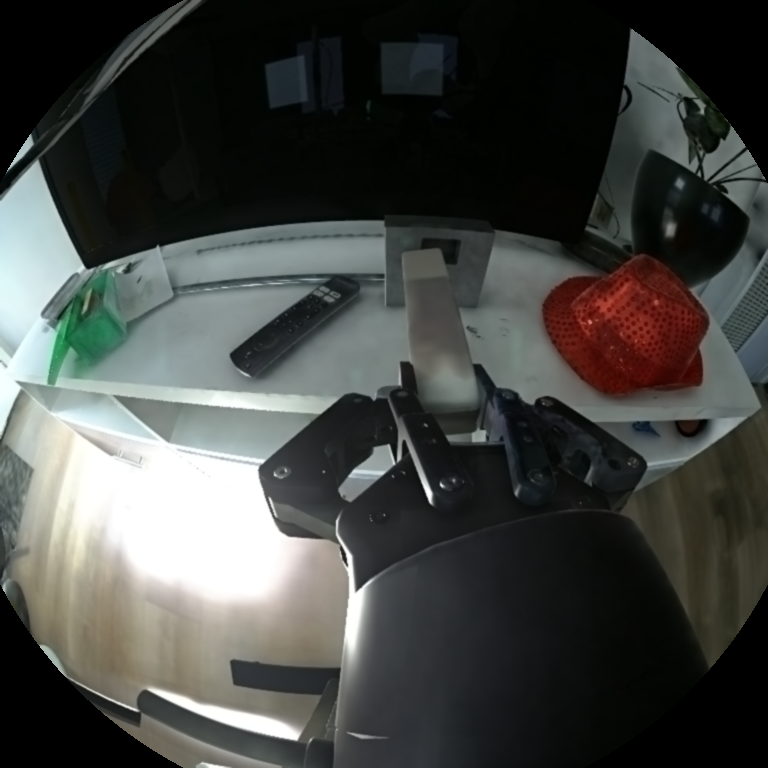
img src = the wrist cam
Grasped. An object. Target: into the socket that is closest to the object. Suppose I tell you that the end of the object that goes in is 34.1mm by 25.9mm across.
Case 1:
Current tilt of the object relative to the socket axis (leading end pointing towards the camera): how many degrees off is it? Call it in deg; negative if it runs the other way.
-2.5
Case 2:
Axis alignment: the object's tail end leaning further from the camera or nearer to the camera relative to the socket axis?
Nearer
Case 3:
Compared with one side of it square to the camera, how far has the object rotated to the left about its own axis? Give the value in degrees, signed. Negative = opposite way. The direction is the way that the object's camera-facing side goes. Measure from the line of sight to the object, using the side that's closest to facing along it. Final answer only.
-1.8
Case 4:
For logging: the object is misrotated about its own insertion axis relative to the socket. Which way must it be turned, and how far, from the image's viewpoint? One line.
clockwise 10.3 degrees
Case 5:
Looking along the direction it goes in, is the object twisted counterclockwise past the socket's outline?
Yes.
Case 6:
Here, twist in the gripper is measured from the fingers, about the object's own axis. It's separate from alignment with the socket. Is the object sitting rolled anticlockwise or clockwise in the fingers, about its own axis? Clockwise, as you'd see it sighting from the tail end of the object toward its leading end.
Anticlockwise
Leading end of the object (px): [422, 261]
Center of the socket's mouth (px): [440, 251]
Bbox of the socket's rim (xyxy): [419, 237, 461, 264]
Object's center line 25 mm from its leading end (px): [425, 276]
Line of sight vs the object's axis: 30.1 deg
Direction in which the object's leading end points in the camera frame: [0.02, -0.80, 0.60]
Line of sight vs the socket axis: 31.4 deg
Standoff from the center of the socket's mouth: 16.4 mm
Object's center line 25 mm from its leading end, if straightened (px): [425, 277]
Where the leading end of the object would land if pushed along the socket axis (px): [420, 252]
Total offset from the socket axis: 17.9 mm
